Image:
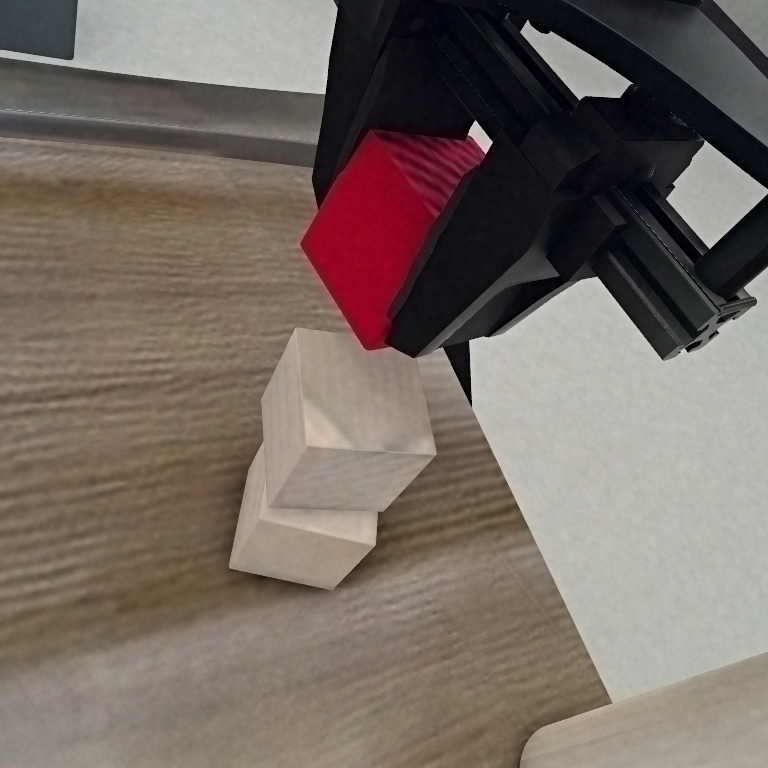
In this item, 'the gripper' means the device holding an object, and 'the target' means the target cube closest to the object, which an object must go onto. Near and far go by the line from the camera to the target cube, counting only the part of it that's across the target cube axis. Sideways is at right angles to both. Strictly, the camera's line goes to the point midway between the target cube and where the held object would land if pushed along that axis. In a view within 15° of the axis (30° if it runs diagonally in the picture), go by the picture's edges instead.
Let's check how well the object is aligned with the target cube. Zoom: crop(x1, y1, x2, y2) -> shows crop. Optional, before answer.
crop(90, 120, 560, 590)
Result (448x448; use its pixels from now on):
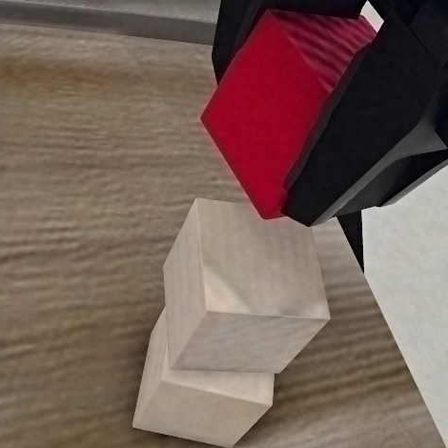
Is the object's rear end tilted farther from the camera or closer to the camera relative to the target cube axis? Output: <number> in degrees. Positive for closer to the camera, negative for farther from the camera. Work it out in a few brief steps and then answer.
Leading end at (280,161)
20 mm back along its center line: (327,94)
If it were straight, that would be at (319,95)
The difference has a component of 5.5 px farther from the camera
At about 2.88 px/mm, that's 5.5 / 2.88 = 1.9 mm
Its rear end leans asin(1.9 / 20) = 5° that way, so its leading end points closer to the camera
Final answer: -5
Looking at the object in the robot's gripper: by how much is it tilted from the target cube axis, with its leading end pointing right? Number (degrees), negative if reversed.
-3
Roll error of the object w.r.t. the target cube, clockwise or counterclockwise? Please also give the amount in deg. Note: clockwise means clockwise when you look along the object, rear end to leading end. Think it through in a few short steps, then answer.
Across its leading end, its midline runs from (248,114) to (313,212)
Matched to the target cube, that would run from (269,117) to (291,211)
So it's rolled about 23° counterclockwise
Final answer: 23° counterclockwise
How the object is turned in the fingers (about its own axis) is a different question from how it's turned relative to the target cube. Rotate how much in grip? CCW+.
-2°
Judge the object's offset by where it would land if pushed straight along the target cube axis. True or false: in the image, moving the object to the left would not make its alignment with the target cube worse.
False
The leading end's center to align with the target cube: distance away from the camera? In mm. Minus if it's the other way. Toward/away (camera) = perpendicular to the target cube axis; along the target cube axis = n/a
-12.2
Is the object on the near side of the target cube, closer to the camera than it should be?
No
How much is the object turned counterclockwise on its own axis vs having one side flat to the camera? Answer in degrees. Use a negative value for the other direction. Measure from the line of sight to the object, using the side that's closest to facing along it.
-33
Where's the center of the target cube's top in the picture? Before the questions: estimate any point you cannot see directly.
(263,256)
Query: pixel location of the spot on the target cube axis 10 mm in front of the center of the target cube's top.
(280,230)
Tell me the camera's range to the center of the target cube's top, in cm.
14.8 cm
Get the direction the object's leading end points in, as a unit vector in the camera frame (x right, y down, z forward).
[-0.48, 0.58, 0.66]
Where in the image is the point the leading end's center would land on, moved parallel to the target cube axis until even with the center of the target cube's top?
(254,204)
